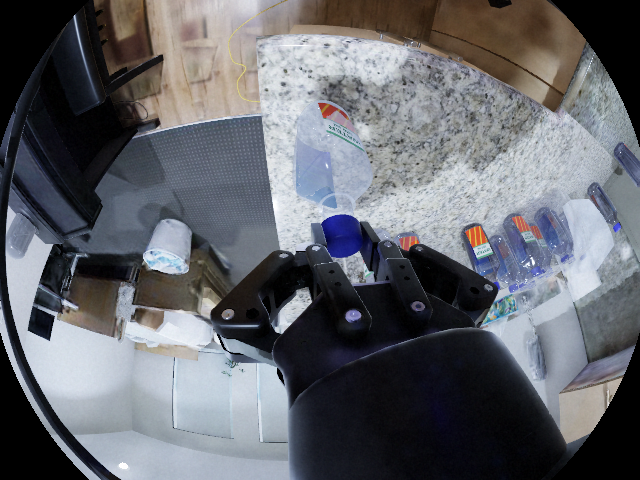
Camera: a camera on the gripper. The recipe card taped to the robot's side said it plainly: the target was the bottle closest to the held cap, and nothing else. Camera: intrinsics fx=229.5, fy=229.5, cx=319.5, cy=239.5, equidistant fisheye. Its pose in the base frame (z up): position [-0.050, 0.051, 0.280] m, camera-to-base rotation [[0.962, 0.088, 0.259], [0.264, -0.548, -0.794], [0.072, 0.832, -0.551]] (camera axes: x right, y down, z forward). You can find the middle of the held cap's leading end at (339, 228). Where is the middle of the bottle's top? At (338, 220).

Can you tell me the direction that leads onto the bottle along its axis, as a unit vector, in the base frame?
[0.00, 0.00, -1.00]
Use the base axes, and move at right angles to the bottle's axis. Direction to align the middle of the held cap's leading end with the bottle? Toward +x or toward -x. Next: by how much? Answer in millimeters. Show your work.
Move to the right ≈ 0.2 mm, along [0.91, 0.41, 0.00]
Move further from the camera ≈ 2.0 mm, along [0.41, -0.91, 0.00]
x: 0.2 × 0.91 + 2.0 × 0.41 = 1.0 mm
Answer: 1.0 mm +x
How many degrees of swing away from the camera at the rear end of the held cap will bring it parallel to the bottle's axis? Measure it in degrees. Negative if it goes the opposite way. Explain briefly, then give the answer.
If it were straight, the held cap would be seen about 54° from end-on
It's seen about 51° from end-on
Its rear end leans 54 - 51 = 3° nearer to the camera, so its leading end points further from the camera
Answer: 3
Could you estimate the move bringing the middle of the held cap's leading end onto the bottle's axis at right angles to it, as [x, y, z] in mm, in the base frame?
[1.0, -1.7, 0.0]
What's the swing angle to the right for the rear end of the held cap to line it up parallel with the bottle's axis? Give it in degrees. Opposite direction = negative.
-1
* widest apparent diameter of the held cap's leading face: 41 px
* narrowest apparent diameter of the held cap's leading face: 26 px
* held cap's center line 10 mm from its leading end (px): (341, 238)
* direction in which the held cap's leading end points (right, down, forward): [-0.08, -0.79, 0.60]
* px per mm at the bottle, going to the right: 1.3
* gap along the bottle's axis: 8.2 mm
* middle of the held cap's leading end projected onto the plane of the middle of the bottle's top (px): (338, 219)
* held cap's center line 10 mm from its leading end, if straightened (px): (341, 239)
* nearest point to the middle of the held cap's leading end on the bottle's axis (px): (339, 229)
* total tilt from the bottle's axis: 4 degrees
